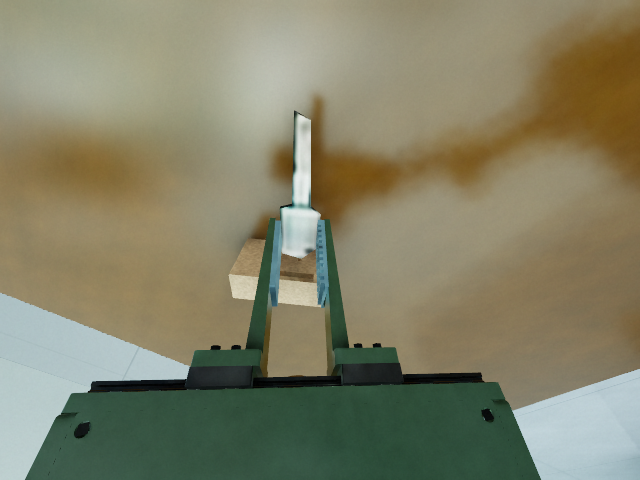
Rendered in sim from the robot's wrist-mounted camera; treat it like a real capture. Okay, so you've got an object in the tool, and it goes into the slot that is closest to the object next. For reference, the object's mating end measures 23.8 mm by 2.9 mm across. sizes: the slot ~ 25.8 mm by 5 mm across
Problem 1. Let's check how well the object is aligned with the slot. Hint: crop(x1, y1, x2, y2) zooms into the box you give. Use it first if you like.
crop(210, 130, 380, 300)
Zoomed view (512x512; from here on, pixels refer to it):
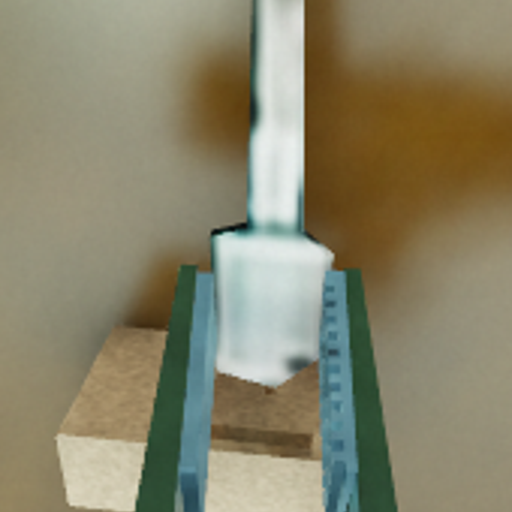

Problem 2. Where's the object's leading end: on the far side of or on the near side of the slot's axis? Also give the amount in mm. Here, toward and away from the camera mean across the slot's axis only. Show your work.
Leading end at [267, 383], slot at [258, 436]
Gap along the axis ≈ 16.8 mm
Pushed straight in, it lands at [266, 436]
Its miss has a component of 0.6 px to the near side
Scale that way ≈ 2.89 px/mm
Offset = 0.6 / 2.89 = 0.2 mm
=> 0.2 mm to the near side

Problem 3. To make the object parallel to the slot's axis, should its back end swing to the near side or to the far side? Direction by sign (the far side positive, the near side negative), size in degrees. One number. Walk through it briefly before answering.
Leading end at [267, 383]
50 mm back along its center line: [270, 182]
If it were straight, that would be at [271, 182]
The difference has a component of 0.0 px to the far side
At about 2.29 px/mm, that's 0.0 / 2.29 = 0.0 mm
Its back end leans asin(0.0 / 50) = 0° that way
=> 0

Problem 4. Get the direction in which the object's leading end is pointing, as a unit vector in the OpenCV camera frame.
[-0.06, 0.81, 0.59]

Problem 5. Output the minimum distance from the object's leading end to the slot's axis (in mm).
2.0
